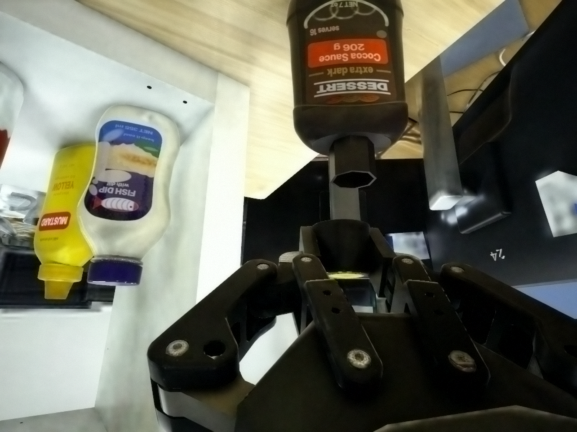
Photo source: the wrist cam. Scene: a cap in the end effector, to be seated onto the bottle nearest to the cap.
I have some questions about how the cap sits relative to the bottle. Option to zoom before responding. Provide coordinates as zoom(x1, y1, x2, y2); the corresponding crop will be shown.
zoom(260, 160, 410, 310)
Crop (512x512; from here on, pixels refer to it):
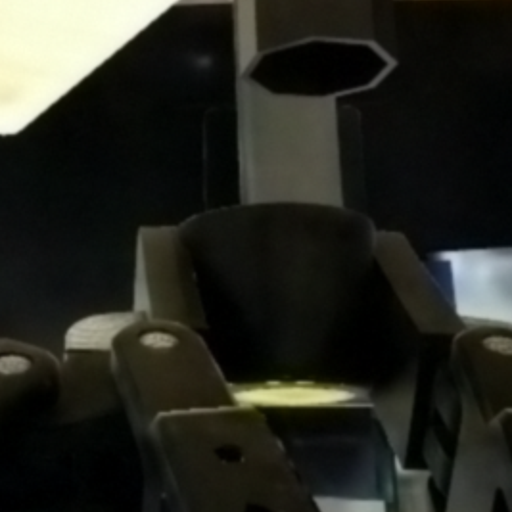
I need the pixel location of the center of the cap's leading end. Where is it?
[273, 231]
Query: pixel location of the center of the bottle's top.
[317, 70]
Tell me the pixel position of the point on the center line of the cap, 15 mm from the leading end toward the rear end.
[277, 322]
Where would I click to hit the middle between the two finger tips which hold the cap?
[264, 284]
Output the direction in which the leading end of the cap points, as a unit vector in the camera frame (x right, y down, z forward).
[0.01, -0.95, 0.31]
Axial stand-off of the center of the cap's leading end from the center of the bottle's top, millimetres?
28.7 mm
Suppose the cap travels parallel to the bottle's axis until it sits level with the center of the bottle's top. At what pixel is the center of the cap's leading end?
[266, 69]
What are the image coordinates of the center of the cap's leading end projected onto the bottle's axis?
[327, 232]
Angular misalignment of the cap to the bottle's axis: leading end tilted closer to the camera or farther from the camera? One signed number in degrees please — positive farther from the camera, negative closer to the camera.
0.4
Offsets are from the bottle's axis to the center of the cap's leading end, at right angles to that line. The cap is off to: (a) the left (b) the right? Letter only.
a
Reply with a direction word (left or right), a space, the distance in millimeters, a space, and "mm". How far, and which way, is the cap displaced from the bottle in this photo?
left 8.6 mm
